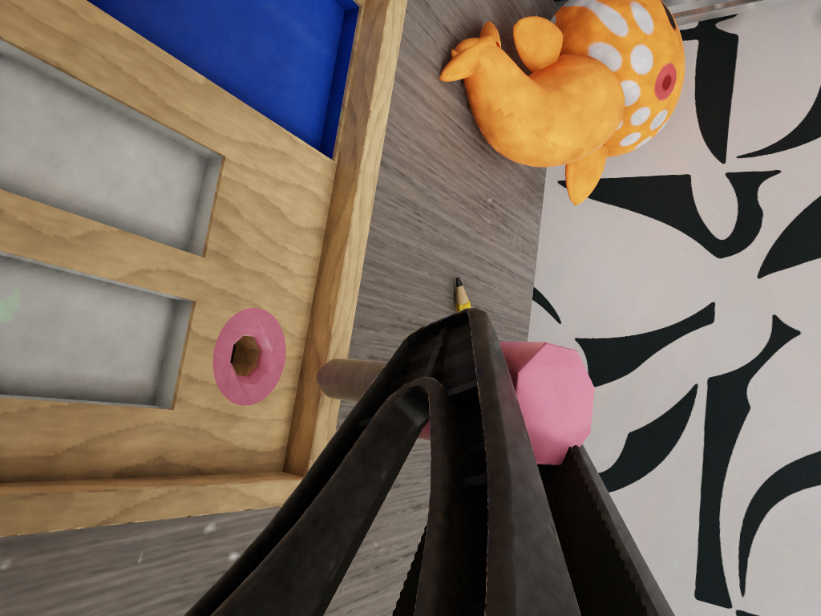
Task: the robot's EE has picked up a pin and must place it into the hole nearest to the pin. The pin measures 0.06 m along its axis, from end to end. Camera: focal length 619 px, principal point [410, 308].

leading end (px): [327, 377]
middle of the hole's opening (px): [251, 356]
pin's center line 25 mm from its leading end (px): [397, 385]
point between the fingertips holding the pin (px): [479, 378]
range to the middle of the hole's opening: 14.4 cm
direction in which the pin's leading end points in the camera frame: [-0.59, 0.03, 0.81]
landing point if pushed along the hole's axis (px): [247, 365]

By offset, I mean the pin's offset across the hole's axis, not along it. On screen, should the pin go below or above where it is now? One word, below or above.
above

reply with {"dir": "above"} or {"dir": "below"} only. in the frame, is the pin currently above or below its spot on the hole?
{"dir": "below"}

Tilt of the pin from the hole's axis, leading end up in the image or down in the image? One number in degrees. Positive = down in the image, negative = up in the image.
+1

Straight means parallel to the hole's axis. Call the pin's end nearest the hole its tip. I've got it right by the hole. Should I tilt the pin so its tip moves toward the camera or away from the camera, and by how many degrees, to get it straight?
Tip toward the camera, 23°

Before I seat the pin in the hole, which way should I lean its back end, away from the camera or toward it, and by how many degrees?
Away from the camera, by 23 degrees.

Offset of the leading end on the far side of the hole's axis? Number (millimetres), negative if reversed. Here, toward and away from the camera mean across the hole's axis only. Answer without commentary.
-0.8

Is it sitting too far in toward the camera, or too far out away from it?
Too far in toward the camera
